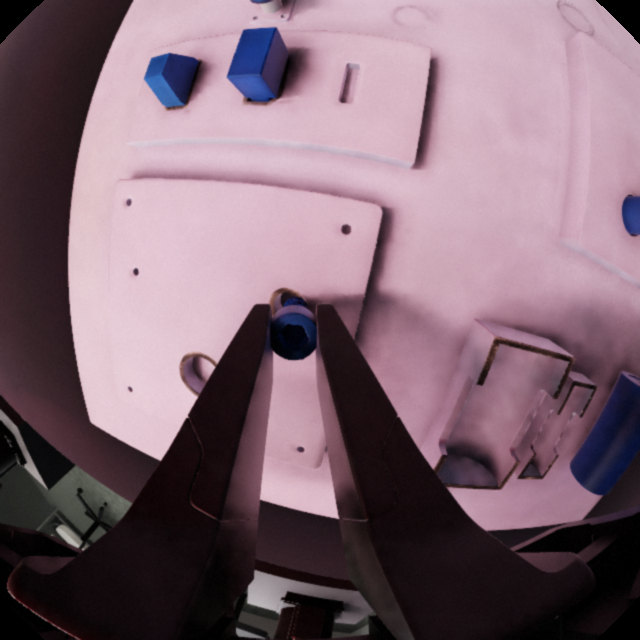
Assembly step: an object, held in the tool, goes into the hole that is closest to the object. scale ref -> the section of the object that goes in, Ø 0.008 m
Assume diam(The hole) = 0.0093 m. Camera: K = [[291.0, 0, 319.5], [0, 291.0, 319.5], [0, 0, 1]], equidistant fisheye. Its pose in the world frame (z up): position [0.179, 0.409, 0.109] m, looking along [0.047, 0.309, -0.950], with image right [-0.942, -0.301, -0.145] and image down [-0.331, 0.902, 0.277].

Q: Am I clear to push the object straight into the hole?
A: Not yet. Tilt the object's tail end 12 degrees to the left, pivoting on its leading end. Move the object 0.3 cm to the left. Then slide it straight in.
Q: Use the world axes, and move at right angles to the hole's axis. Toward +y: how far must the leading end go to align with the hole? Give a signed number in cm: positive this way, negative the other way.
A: 0.1
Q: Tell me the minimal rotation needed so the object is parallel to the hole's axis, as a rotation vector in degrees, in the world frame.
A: [-3, 12, 0]
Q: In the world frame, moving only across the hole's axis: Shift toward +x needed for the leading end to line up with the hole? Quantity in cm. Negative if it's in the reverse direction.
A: 0.3
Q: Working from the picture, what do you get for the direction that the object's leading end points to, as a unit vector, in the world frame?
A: [0.20, 0.04, -0.98]
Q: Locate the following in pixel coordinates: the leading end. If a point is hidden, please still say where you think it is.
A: (295,308)
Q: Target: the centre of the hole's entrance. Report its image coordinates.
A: (286,306)
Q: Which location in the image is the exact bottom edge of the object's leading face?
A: (295,319)
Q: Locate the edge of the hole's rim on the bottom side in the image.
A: (287,319)
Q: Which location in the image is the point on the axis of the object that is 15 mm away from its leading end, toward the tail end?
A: (294,321)
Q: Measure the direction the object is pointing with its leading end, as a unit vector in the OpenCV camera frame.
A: [-0.06, -0.30, 0.95]
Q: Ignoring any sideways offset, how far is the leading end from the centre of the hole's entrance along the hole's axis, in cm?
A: 0.1 cm
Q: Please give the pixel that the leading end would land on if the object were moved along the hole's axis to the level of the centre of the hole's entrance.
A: (296,307)
